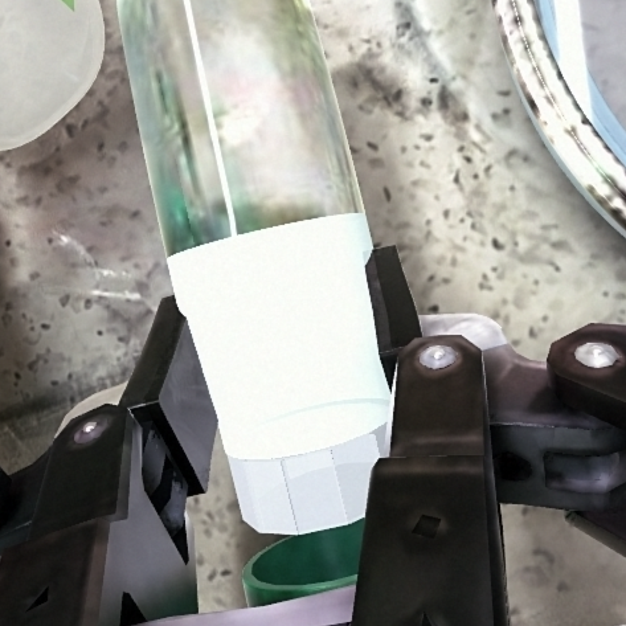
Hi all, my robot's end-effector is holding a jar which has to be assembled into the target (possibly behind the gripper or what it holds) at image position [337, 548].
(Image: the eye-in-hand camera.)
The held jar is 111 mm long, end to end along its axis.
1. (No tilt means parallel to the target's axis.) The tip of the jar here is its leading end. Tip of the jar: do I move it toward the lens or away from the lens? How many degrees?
Toward the lens, 9°
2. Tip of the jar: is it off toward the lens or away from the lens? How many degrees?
Away from the lens, 9°
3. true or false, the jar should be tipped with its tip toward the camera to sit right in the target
true
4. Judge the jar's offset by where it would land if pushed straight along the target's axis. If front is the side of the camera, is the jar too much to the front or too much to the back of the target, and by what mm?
Too much to the front, 3 mm.
